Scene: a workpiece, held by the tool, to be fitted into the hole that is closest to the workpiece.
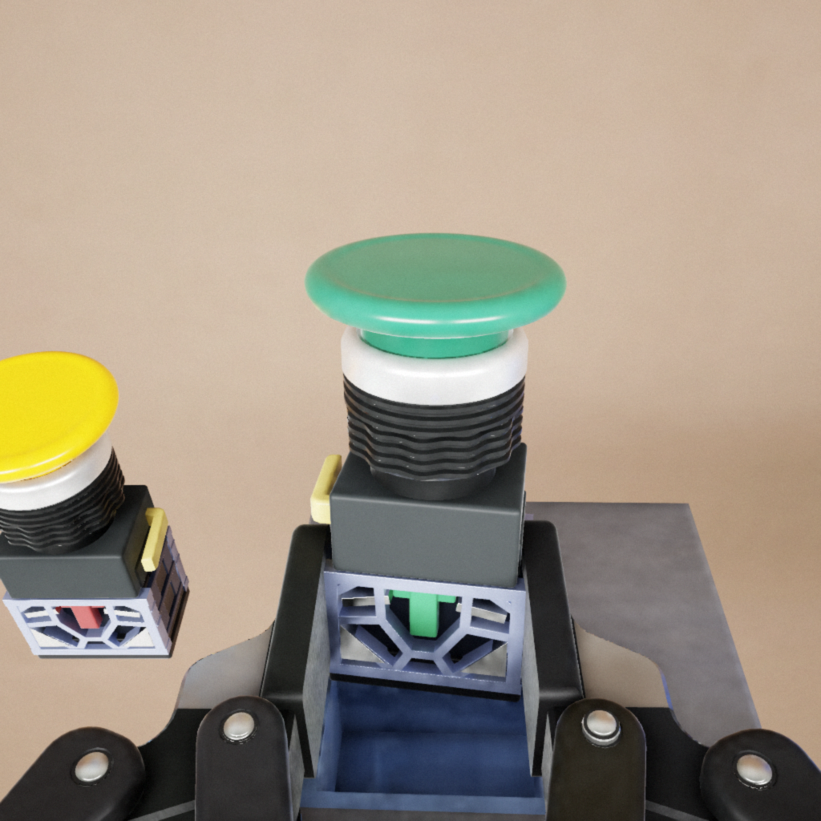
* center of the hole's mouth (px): (432, 724)
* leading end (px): (431, 652)
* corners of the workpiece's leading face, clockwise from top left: (354, 606), (525, 624), (520, 705), (328, 682)
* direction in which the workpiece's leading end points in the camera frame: [0.00, 0.89, 0.45]
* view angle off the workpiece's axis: 48 degrees
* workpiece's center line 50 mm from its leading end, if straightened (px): (426, 441)
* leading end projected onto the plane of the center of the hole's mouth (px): (431, 683)
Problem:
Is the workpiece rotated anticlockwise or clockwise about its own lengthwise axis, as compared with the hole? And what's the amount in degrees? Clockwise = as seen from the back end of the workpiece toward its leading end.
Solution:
clockwise, 6 degrees
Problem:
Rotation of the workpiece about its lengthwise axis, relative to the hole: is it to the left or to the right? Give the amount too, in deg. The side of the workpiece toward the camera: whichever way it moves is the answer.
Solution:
left, 6 degrees
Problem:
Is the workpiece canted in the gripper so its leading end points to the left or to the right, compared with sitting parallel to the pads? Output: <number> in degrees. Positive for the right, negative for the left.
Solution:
-1
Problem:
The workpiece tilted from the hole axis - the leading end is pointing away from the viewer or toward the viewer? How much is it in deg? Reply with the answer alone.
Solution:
toward, 8 degrees
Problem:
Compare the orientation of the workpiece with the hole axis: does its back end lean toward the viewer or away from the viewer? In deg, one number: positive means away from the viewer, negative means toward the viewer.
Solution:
8
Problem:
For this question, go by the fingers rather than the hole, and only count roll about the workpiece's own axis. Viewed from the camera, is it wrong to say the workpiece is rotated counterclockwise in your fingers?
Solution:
Yes
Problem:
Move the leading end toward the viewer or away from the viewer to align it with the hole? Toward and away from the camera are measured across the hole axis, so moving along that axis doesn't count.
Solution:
toward
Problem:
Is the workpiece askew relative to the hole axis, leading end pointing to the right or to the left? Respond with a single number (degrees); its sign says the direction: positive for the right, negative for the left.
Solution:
-1
